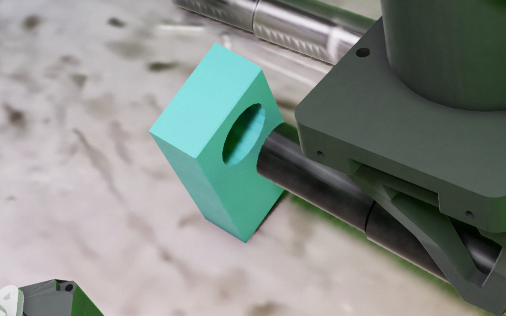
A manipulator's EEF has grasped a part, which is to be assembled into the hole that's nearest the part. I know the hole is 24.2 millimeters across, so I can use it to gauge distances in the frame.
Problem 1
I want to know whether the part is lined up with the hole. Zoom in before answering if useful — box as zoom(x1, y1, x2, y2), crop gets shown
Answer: zoom(160, 40, 400, 280)
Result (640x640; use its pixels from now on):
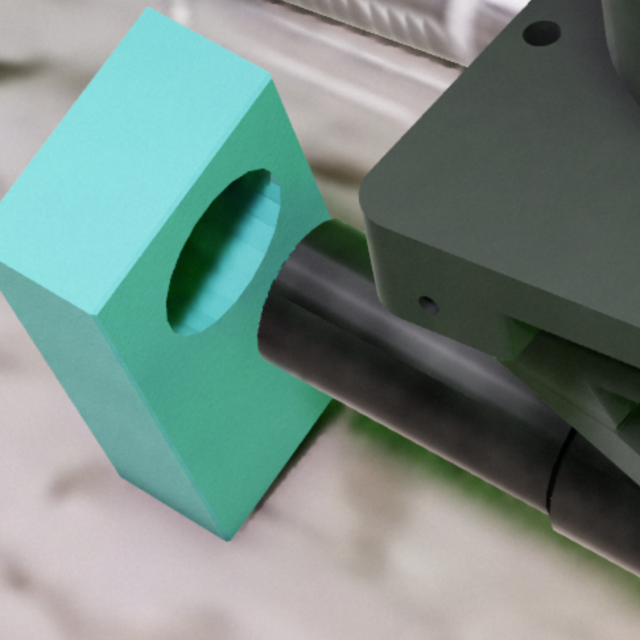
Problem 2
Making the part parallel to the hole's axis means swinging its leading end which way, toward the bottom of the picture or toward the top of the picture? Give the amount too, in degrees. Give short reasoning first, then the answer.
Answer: Leading end at [299, 288]
30 mm back along its center line: [491, 391]
If it were straight, that would be at [488, 396]
The difference has a component of 6.2 px toward the top of the picture
At about 7.85 px/mm, that's 6.2 / 7.85 = 0.8 mm
Its tail end leans asin(0.8 / 30) = 2° that way, so its leading end points toward the bottom of the picture
=> Up, 2 degrees
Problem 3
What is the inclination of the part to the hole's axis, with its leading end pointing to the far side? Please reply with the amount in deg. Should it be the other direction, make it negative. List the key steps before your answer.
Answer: If it were straight, the part would be seen about 67° from end-on
It's seen about 68° from end-on
Its tail end leans 68 - 67 = 1° to the far side, so its leading end points to the near side
=> -1
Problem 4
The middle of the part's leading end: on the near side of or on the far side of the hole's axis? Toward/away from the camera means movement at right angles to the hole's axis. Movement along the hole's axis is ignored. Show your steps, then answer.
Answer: Leading end at [299, 288], hole at [224, 252]
Gap along the axis ≈ 8.8 mm
Pushed straight in, it lands at [245, 257]
Its miss has a component of 21.5 px to the far side
Scale that way ≈ 3.08 px/mm
Offset = 21.5 / 3.08 = 7.0 mm
=> Far side
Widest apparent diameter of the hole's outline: 188 px
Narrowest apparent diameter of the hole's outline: 76 px
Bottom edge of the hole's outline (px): [177, 334]
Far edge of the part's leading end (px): [325, 303]
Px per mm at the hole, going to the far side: 3.1
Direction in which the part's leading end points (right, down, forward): [-0.81, -0.44, 0.39]
